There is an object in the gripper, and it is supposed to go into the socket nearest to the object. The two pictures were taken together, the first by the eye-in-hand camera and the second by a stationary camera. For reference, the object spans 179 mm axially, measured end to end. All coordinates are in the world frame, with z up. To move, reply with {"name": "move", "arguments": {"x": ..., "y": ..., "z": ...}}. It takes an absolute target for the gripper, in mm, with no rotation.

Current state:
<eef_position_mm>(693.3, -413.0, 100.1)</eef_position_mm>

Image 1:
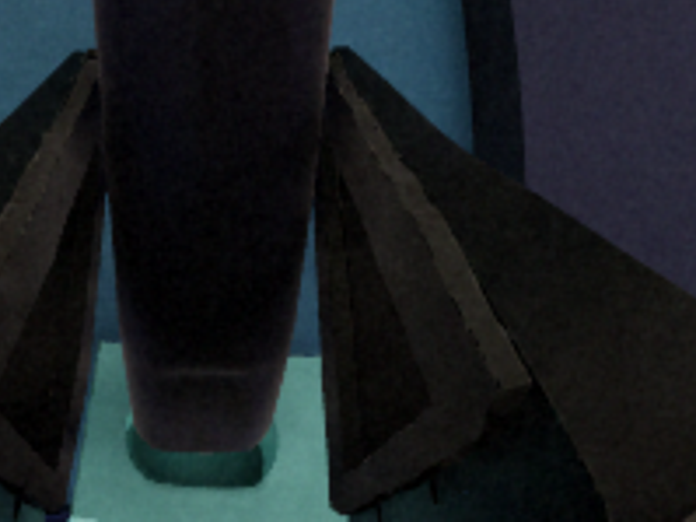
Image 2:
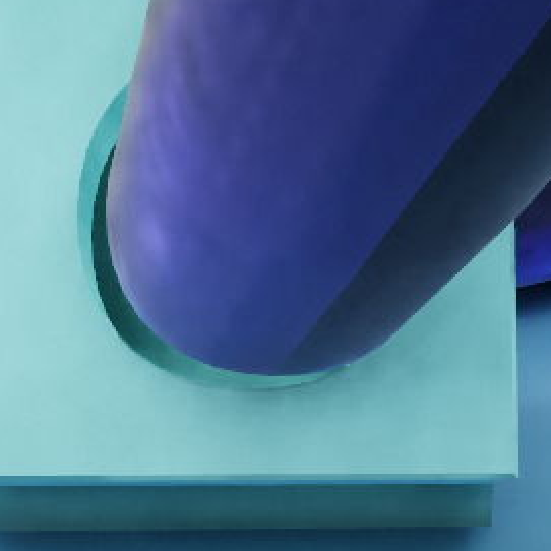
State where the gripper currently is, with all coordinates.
(693.3, -413.0, 100.1)
